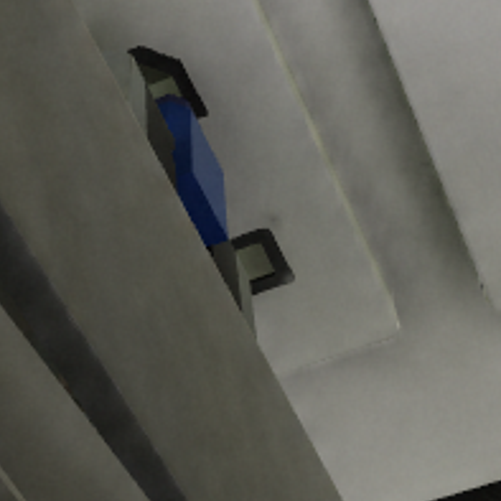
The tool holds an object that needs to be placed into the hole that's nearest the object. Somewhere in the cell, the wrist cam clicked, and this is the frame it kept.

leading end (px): (141, 128)
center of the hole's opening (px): (119, 102)
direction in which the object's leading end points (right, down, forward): [0.01, -0.46, 0.89]
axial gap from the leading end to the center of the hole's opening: 4.4 mm
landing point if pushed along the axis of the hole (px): (142, 113)
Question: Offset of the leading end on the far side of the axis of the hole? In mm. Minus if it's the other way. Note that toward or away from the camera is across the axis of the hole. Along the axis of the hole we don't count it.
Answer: 1.8
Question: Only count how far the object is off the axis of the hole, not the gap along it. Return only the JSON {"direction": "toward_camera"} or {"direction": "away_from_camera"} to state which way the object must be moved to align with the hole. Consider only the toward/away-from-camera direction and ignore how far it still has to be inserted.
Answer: {"direction": "toward_camera"}
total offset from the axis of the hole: 4.0 mm
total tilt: 1°
